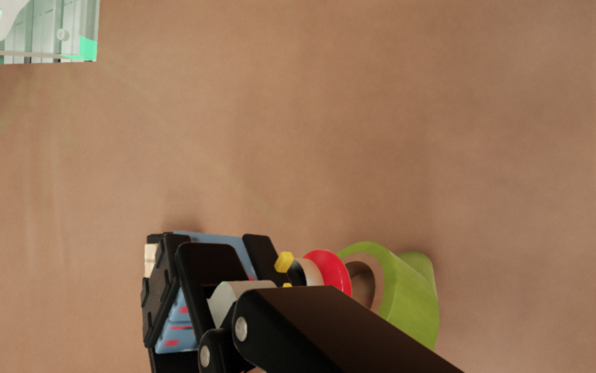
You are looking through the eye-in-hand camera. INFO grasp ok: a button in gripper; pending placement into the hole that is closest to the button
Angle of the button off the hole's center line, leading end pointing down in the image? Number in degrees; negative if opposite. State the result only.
-24
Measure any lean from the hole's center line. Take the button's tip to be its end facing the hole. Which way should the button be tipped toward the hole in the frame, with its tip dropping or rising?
dropping
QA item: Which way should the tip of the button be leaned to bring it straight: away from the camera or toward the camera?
The tip should be leaned 11° toward the camera.
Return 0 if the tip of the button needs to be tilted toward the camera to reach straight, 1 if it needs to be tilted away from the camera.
0
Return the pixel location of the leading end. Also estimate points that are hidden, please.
[327, 291]
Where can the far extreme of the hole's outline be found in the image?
[321, 287]
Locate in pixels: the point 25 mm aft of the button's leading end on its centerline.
[284, 291]
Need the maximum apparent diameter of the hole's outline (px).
91
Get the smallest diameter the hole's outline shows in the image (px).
53
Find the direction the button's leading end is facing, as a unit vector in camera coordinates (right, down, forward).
[0.82, 0.17, 0.55]
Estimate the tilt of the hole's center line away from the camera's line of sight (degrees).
55
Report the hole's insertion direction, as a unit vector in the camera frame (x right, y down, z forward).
[0.75, 0.57, 0.33]
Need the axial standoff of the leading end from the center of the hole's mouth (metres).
0.009
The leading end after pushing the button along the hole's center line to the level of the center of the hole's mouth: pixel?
[340, 300]
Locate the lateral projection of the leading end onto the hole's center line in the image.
[328, 291]
